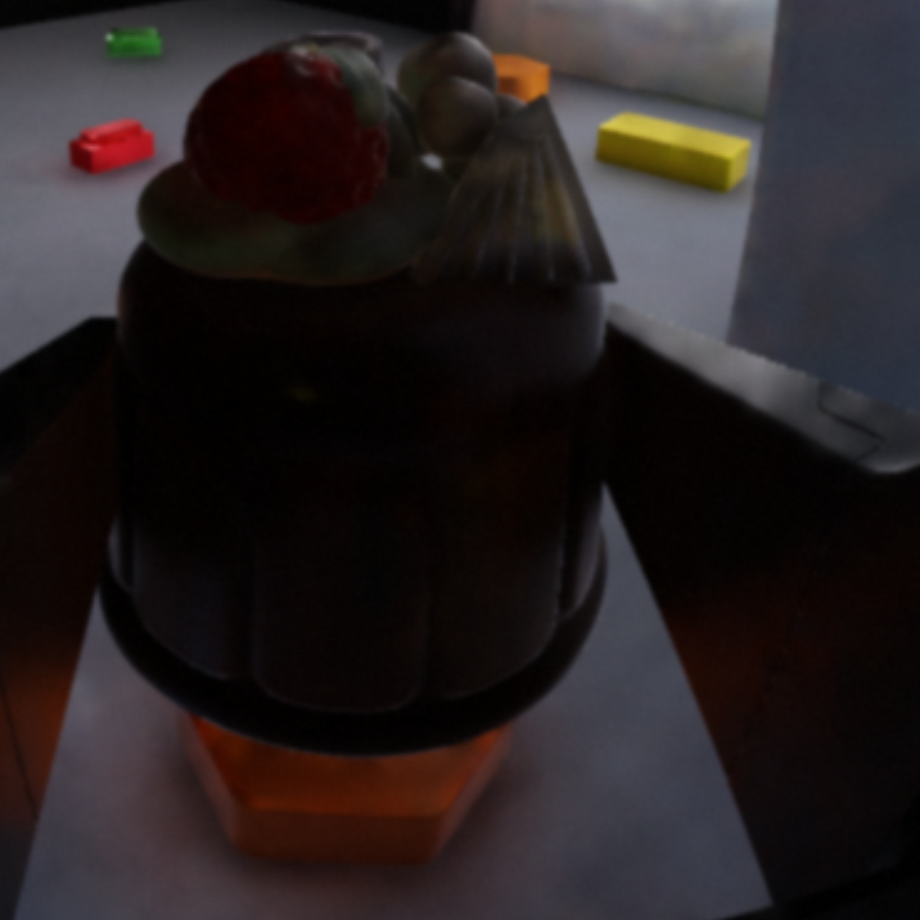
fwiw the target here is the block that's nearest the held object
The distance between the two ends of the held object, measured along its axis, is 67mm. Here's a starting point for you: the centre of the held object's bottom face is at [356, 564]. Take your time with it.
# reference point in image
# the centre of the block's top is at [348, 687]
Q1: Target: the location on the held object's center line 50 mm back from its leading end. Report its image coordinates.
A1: [372, 199]

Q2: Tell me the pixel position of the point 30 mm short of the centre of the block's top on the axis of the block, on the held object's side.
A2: [361, 542]

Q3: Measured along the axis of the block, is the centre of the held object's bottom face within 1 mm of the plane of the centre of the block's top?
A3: no

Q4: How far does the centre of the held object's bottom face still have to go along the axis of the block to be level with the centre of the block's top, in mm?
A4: 29 mm

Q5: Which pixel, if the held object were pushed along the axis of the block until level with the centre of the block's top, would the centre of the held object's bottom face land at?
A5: [344, 704]

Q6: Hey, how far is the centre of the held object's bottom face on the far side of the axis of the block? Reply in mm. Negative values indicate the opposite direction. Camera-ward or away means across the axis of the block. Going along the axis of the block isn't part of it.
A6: -4

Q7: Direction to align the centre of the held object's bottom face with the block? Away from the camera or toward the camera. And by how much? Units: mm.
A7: away, 4 mm

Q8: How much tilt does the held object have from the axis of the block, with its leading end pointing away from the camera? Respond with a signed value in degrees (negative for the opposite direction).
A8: 0
